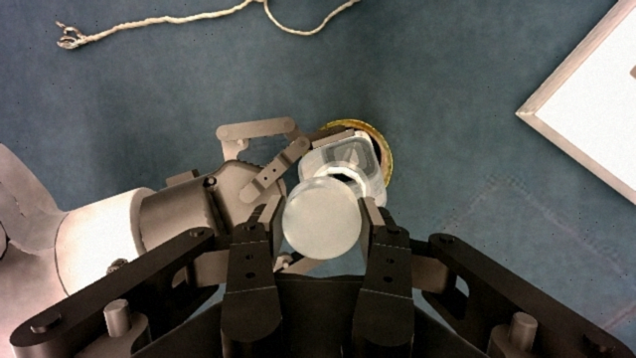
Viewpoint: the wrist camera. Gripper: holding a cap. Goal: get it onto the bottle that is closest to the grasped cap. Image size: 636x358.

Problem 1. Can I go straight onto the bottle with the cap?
No. Swing the cap's tail end 8° to the left, pivoting on its leading end. Shift the cap 5.4 mm to the right and 6.0 mm nearer to the camera. Then push it straight on.
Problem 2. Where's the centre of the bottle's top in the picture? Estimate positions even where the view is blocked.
(336, 199)
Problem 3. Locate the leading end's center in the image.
(322, 211)
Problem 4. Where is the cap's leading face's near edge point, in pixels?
(334, 178)
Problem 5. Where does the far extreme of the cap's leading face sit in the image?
(310, 241)
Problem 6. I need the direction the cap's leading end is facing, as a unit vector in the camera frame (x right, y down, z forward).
[0.03, -0.28, 0.96]
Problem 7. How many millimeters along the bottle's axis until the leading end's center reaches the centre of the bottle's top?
11.9 mm
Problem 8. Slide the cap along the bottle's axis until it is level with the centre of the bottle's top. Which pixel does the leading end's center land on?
(324, 205)
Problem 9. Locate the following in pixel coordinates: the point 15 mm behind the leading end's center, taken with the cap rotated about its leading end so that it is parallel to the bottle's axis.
(317, 220)
